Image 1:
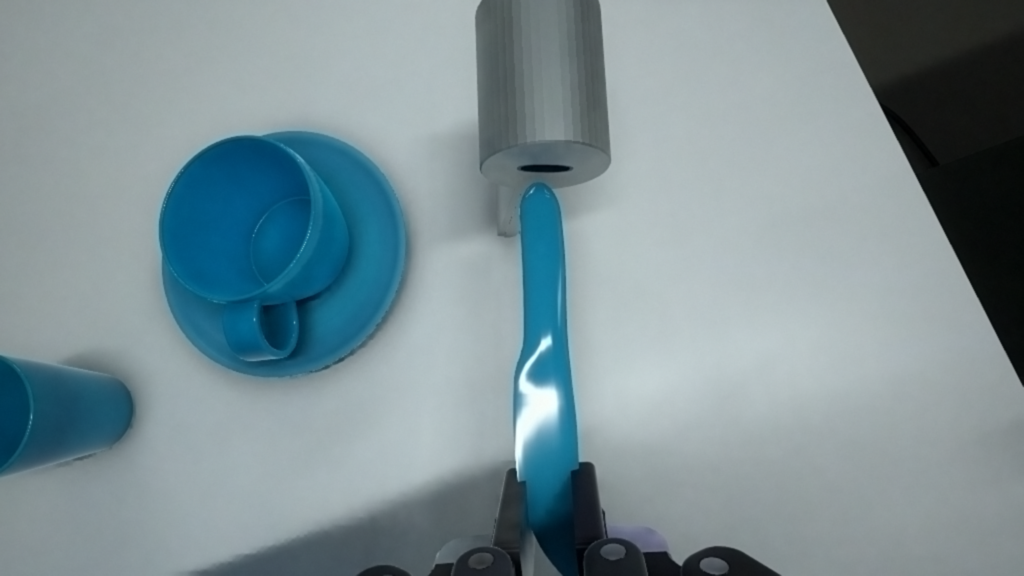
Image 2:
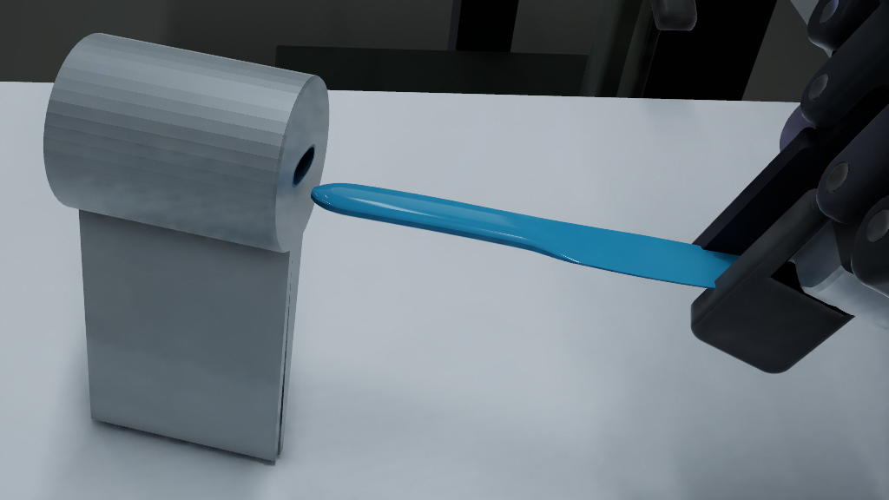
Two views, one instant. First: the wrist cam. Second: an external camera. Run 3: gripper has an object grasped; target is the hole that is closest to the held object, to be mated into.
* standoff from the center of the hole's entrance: 2.5 mm
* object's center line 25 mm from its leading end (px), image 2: (433, 214)

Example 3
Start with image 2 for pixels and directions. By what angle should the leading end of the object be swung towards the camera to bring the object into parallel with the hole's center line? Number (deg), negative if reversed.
1

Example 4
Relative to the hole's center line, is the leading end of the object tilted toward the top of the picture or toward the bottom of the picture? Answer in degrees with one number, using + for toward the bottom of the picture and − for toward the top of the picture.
1
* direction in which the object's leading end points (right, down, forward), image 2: [-0.98, -0.18, 0.11]
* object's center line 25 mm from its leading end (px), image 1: (542, 269)
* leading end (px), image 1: (538, 183)
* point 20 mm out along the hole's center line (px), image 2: (400, 185)
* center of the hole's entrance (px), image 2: (304, 165)
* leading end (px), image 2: (312, 192)
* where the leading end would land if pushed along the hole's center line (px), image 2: (300, 190)

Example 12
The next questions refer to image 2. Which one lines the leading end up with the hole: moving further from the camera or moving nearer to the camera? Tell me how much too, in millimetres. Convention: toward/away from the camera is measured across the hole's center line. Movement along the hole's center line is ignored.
nearer, 1.4 mm

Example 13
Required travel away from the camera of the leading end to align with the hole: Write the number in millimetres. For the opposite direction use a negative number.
-1.4
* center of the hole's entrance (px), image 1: (545, 168)
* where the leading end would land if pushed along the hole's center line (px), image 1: (538, 175)
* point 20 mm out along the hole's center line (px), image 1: (548, 238)

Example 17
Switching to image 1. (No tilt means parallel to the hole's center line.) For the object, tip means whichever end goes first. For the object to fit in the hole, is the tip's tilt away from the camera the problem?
Yes

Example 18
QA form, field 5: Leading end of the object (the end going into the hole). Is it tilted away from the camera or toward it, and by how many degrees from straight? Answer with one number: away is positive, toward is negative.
2°
